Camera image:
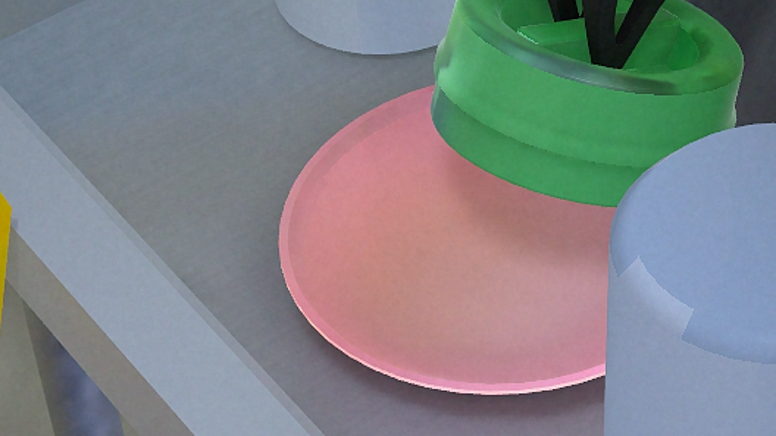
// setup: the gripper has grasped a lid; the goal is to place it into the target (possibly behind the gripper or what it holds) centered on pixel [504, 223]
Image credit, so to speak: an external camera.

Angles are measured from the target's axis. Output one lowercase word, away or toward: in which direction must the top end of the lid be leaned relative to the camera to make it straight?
toward
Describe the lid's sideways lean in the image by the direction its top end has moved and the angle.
Right, 16°
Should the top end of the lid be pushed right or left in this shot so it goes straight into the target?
Left.
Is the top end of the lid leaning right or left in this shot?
Right.
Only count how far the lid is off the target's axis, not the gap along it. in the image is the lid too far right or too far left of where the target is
too far right
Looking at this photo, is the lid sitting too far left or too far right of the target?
It's sitting too far right.
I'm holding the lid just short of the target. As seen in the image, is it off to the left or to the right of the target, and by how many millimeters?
To the right, 31.2 mm
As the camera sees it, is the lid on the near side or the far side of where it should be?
the far side
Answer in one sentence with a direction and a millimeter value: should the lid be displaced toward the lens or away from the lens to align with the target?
It should be displaced 18.2 mm toward the lens.
